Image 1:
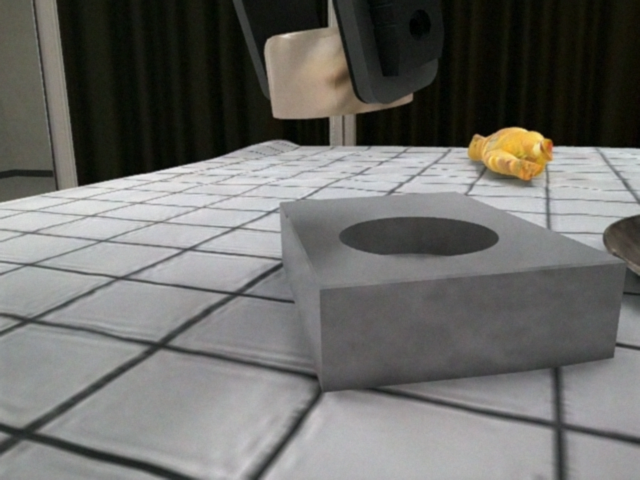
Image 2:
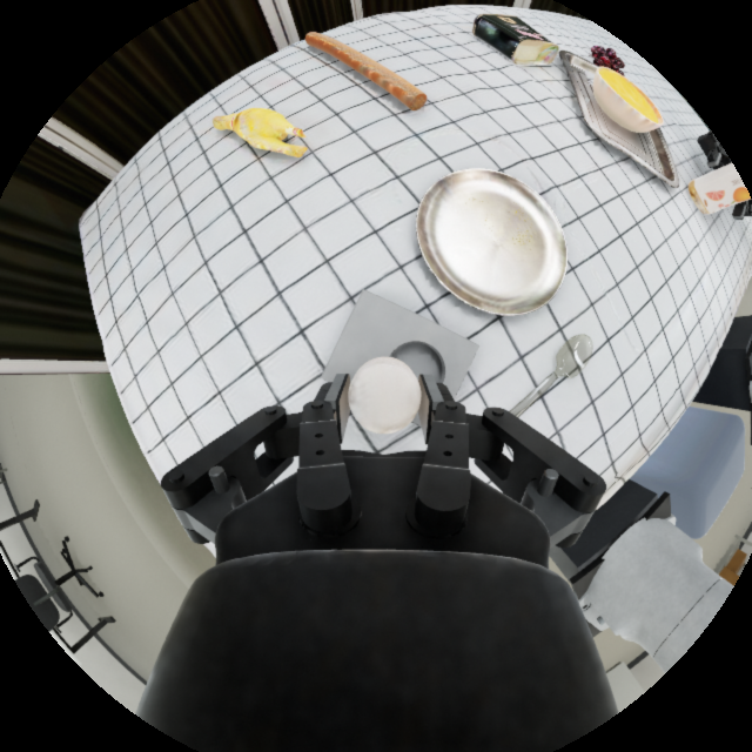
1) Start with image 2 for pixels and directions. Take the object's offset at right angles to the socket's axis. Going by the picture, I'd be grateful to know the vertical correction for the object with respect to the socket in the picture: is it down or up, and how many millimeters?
Up, 9 mm
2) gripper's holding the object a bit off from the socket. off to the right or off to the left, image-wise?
to the left
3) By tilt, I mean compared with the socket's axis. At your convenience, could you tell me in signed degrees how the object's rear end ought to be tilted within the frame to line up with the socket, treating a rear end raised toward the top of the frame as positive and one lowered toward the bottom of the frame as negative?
+7.0°
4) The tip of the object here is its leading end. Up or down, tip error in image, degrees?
Up 7.0°
